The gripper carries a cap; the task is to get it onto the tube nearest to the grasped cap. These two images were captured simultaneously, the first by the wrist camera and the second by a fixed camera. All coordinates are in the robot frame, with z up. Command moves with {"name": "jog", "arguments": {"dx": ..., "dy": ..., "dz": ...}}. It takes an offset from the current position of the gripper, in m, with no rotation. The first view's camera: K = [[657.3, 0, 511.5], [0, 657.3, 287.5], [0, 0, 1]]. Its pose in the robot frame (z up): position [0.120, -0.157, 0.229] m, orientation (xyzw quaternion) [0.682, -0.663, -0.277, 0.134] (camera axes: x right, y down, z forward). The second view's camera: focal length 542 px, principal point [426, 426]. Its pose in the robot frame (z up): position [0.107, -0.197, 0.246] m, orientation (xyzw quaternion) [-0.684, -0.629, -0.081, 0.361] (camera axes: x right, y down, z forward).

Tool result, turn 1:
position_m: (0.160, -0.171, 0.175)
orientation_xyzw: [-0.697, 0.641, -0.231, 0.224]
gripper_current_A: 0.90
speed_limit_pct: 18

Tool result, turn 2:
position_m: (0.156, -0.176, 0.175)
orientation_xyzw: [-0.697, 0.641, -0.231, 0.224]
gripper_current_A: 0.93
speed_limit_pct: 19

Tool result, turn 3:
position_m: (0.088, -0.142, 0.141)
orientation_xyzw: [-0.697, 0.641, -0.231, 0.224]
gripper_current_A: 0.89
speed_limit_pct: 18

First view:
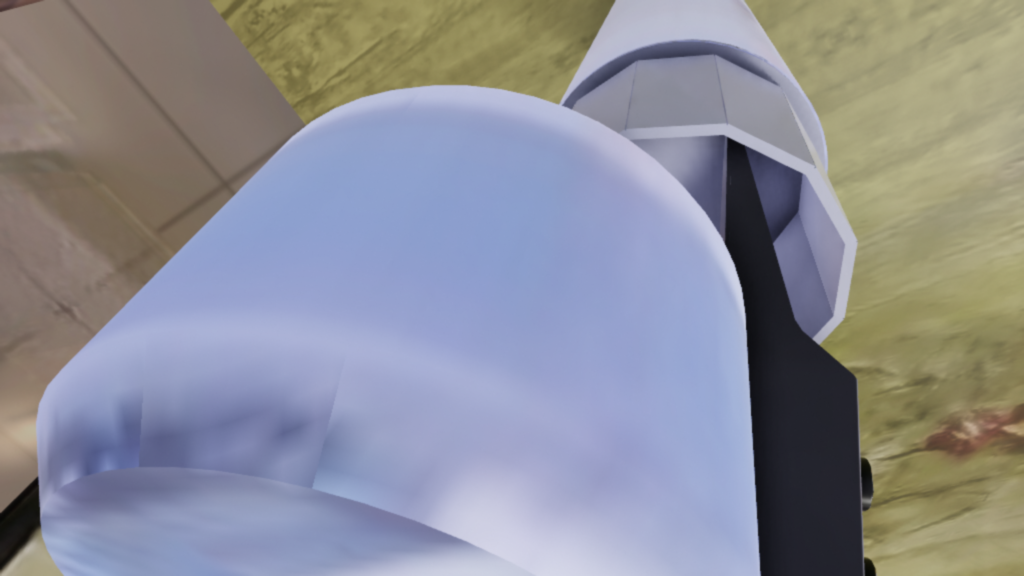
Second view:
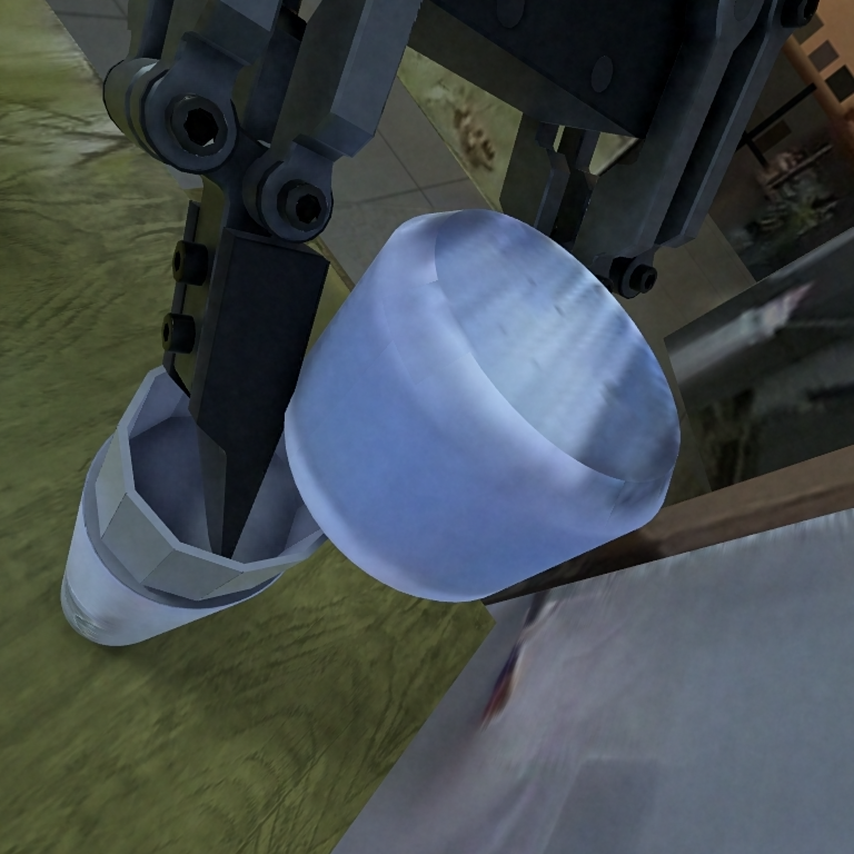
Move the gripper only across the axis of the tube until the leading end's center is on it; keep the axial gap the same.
{"name": "jog", "arguments": {"dx": -0.010, "dy": -0.020, "dz": 0.000}}
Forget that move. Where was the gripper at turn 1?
(0.160, -0.171, 0.175)
